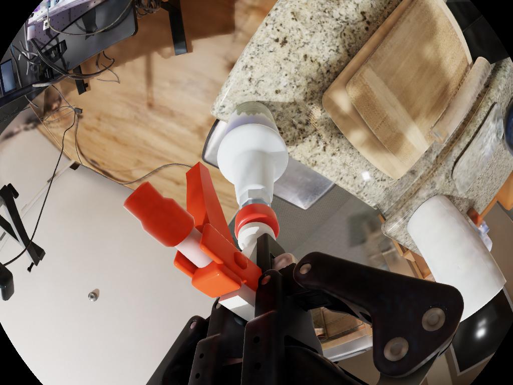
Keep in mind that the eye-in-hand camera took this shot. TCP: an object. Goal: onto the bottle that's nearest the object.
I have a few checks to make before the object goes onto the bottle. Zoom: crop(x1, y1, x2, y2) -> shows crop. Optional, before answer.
crop(200, 180, 300, 280)
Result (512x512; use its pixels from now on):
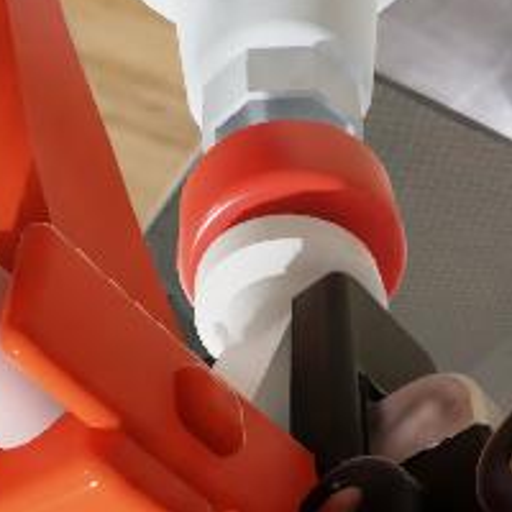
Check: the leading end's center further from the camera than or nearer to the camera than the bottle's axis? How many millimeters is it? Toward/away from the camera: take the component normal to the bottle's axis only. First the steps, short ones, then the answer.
Leading end at [287, 212], bottle at [283, 152]
Gap along the axis ≈ 11.7 mm
Pushed straight on, it lands at [284, 160]
Its miss has a component of 8.4 px further from the camera
Scale that way ≈ 4.52 px/mm
Offset = 8.4 / 4.52 = 1.9 mm
So: 1.9 mm further
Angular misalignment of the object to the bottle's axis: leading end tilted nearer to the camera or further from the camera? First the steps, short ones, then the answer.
If it were straight, the object would be seen about 46° from end-on
It's seen about 35° from end-on
Its rear end leans 46 - 35 = 11° nearer to the camera, so its leading end points further from the camera
So: further
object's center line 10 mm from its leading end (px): [291, 250]
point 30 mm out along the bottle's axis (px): [290, 296]
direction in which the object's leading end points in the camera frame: [-0.07, -0.44, 0.90]
